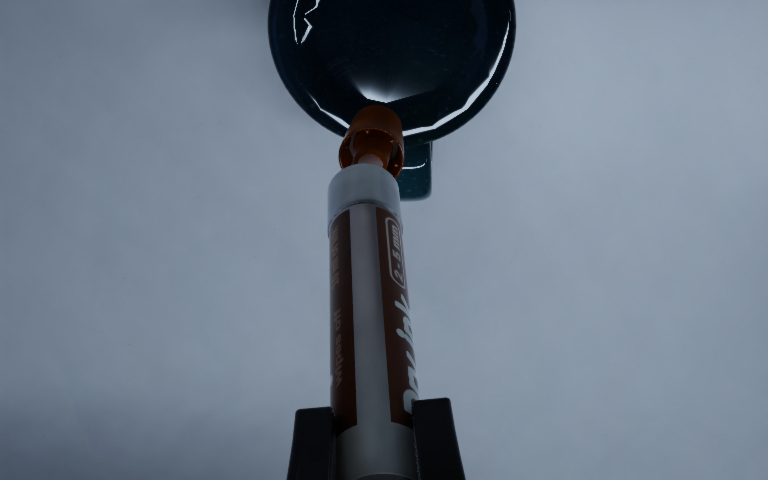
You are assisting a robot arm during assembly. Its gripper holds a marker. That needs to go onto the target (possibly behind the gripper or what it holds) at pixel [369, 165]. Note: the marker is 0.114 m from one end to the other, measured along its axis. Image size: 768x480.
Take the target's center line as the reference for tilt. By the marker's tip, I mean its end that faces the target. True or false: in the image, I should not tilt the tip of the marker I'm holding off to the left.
True
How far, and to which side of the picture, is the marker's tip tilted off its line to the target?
8° to the left
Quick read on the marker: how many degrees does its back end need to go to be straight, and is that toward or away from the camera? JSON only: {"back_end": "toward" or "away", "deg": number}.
{"back_end": "toward", "deg": 10}
